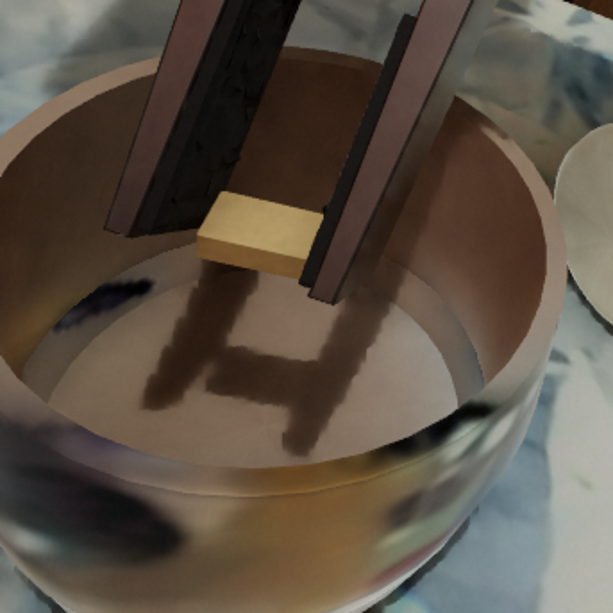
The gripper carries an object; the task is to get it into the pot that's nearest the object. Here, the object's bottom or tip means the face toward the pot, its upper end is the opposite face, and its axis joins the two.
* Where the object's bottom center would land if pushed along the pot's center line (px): [268, 251]
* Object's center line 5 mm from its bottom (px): [271, 228]
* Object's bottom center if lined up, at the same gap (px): [296, 220]
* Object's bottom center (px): [268, 248]
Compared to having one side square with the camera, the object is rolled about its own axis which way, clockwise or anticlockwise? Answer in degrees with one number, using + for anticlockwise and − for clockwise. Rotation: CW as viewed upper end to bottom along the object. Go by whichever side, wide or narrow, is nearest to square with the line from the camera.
-15
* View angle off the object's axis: 39°
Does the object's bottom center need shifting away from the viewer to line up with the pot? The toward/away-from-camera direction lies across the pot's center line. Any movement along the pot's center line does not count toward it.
Yes
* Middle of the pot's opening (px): [295, 223]
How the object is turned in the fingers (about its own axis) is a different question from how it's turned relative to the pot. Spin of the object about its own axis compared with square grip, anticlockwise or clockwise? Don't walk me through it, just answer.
Anticlockwise
